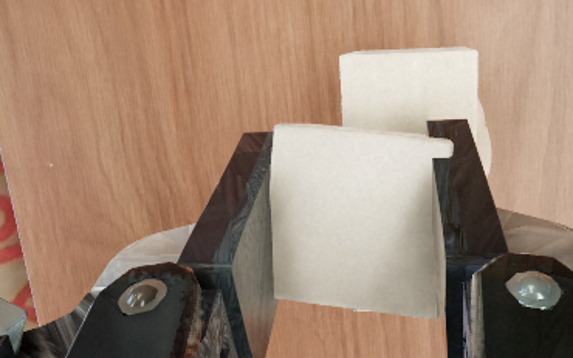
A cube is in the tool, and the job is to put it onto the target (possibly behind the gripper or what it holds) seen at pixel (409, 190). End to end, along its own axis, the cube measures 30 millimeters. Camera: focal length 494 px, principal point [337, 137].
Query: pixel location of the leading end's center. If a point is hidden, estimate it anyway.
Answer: [368, 194]

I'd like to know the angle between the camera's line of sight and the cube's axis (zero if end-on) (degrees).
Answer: 8 degrees

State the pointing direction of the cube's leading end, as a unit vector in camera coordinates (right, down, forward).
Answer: [0.12, -0.02, 0.99]

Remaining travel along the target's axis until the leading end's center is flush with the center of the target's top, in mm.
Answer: 4.6 mm

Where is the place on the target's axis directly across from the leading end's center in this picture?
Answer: [409, 196]

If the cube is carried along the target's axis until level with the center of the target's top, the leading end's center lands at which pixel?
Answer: [369, 188]

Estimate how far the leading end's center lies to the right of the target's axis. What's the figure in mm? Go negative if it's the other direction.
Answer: -8.9

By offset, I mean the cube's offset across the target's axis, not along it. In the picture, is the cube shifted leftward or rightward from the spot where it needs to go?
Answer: It's shifted leftward.

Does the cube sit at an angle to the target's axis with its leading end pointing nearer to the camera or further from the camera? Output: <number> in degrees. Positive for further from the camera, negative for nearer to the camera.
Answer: 10

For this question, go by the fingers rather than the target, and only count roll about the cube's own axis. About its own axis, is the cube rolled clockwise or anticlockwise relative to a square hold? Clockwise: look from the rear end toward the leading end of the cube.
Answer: Clockwise

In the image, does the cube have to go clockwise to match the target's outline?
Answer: No.

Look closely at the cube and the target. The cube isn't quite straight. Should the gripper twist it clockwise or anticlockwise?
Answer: anticlockwise
